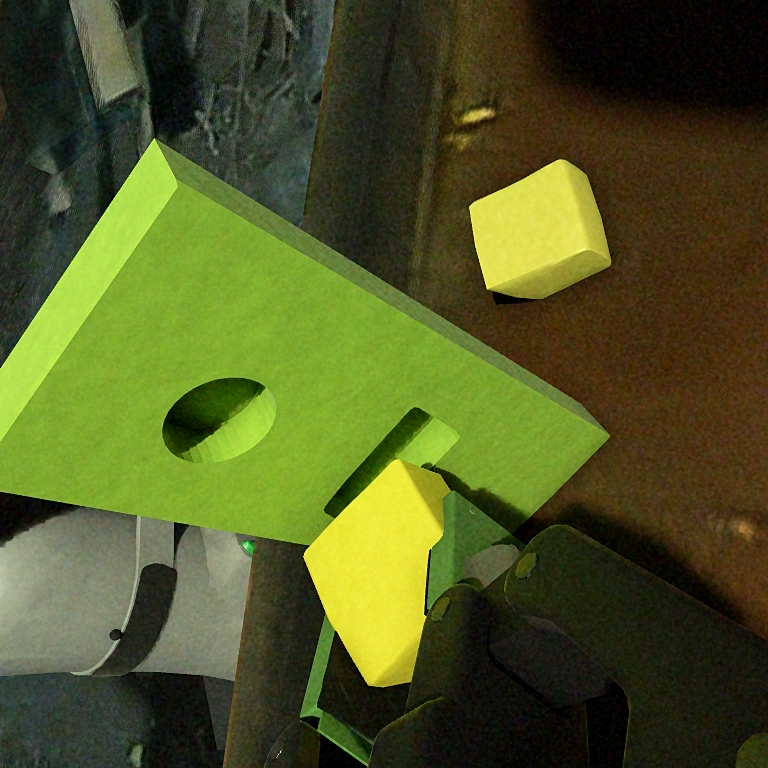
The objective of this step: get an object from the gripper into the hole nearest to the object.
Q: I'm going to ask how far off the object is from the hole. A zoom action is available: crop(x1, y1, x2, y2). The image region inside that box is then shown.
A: crop(210, 350, 550, 690)
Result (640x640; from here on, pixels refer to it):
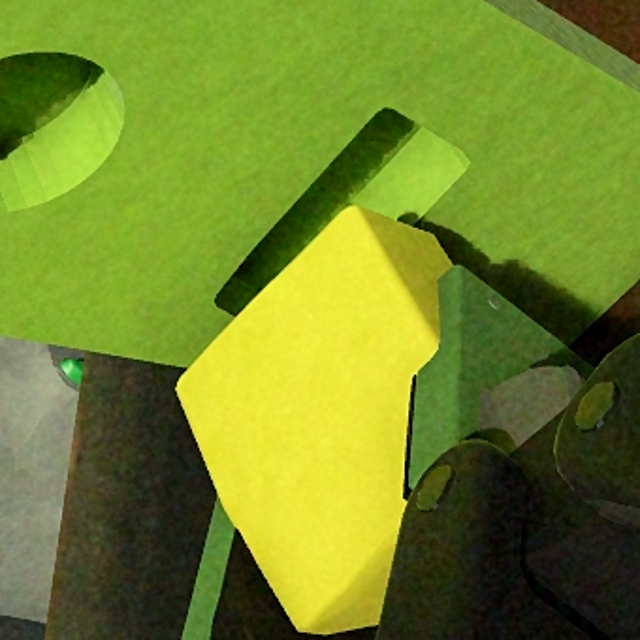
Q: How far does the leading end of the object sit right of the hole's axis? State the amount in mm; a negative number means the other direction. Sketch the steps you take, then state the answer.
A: Leading end at (296, 311), hole at (337, 234)
Gap along the axis ≈ 8.5 mm
Pushed straight in, it lands at (269, 261)
Its miss has a component of 71.9 px left
Scale that way ≈ 7.67 px/mm
Offset = 71.9 / 7.67 = 9.4 mm
Final answer: -9.4
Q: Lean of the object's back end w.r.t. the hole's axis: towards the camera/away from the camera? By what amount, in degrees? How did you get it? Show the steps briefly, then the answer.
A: If it were straight, the object would be seen about 58° from end-on
It's seen about 63° from end-on
Its back end leans 63 - 58 = 5° away from the camera, so its leading end points towards the camera
Final answer: Away, 5°
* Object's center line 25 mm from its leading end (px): (392, 484)
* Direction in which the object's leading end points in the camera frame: [-0.45, -0.68, 0.58]
